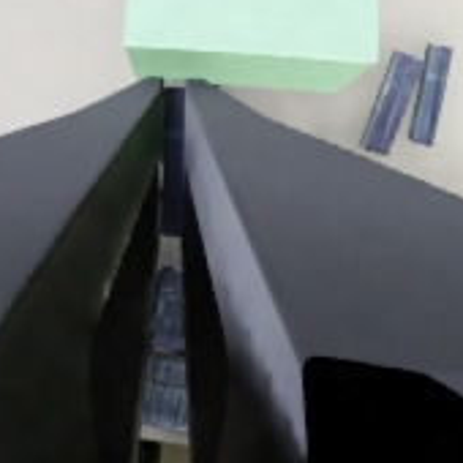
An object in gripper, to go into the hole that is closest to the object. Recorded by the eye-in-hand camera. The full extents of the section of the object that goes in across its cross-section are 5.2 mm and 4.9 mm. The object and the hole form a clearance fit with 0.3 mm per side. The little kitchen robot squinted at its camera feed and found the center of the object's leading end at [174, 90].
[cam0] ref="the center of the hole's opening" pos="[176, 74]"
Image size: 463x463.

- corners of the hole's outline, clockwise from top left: [158, 69], [194, 72], [193, 79], [159, 77]
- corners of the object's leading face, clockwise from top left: [159, 87], [190, 86], [188, 92], [159, 93]
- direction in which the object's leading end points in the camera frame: [-0.04, -0.99, 0.12]
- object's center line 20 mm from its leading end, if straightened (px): [166, 215]
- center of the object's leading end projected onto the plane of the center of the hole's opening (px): [175, 70]
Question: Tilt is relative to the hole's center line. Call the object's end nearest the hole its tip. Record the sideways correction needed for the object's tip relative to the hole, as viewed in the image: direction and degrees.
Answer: Right, 6°
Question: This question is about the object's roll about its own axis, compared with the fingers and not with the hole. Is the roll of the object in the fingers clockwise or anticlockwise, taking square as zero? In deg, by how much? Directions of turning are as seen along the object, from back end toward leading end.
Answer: Can't tell exactly from this view: somewhere between 24° clockwise and 15° anticlockwise. I'd look again from closer, or from another side.
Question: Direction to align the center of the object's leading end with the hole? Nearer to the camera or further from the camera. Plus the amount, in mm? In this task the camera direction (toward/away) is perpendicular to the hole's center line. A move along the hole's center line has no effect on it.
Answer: further, 3 mm
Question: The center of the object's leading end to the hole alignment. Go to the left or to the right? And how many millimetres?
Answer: 0 mm
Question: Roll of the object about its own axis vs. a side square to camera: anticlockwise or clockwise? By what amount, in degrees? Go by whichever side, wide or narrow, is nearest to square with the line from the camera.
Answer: Hard to tell from this view: somewhere between 28° clockwise and 12° anticlockwise. I'd look again from closer, or from another side.
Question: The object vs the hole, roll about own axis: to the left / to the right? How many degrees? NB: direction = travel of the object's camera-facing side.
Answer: Hard to tell from this view: probably between 4° left and 36° right. A closer look or another angle would help.
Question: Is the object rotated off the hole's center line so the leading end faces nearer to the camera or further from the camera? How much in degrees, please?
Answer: further, 1°
